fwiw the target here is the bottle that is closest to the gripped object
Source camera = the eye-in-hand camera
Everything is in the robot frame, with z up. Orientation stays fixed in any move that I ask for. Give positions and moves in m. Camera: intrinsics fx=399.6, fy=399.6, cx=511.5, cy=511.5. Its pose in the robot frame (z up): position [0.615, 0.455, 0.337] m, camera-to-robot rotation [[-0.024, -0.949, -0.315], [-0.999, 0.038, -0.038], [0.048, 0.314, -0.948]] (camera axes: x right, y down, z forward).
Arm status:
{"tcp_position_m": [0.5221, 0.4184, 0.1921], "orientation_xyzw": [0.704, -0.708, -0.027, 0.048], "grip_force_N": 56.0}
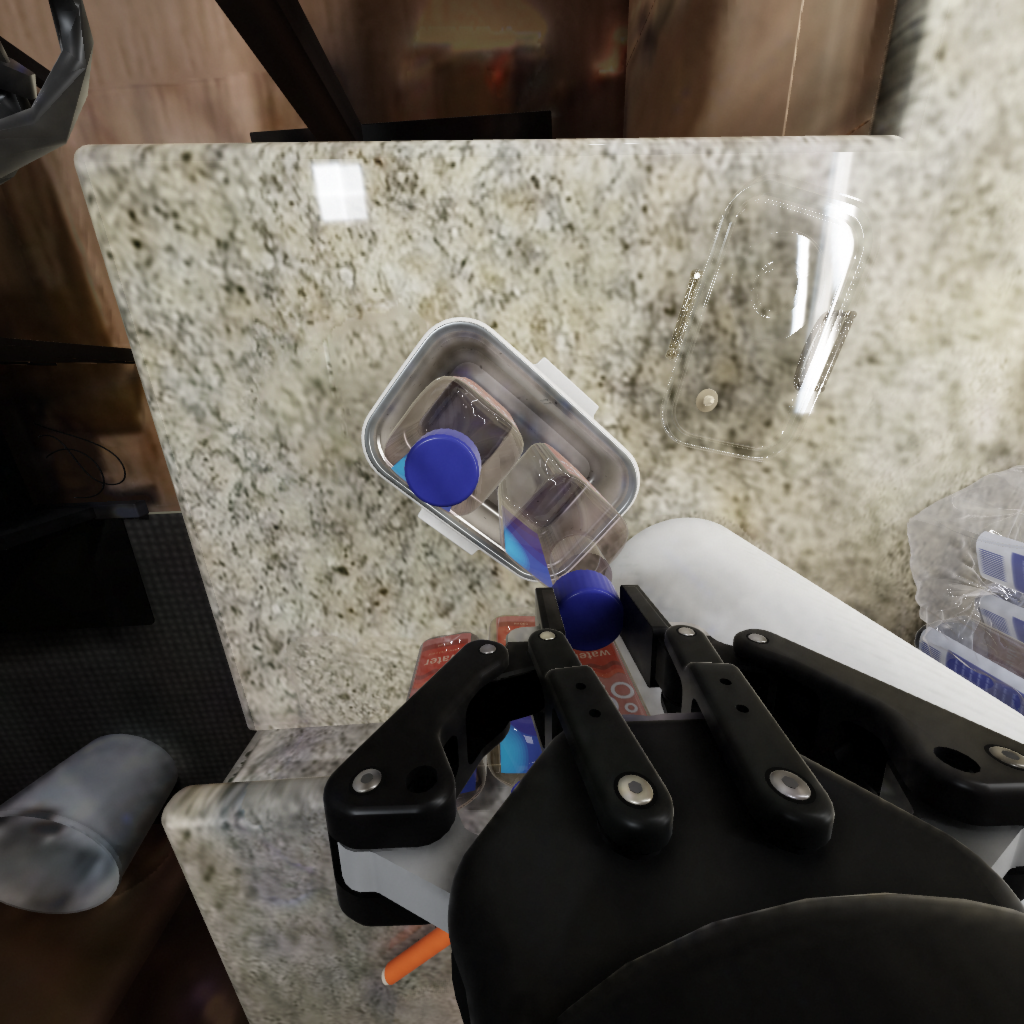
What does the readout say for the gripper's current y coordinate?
0.4184
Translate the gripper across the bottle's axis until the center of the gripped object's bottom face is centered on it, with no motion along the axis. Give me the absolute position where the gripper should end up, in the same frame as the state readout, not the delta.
[0.5304, 0.4166, 0.1921]
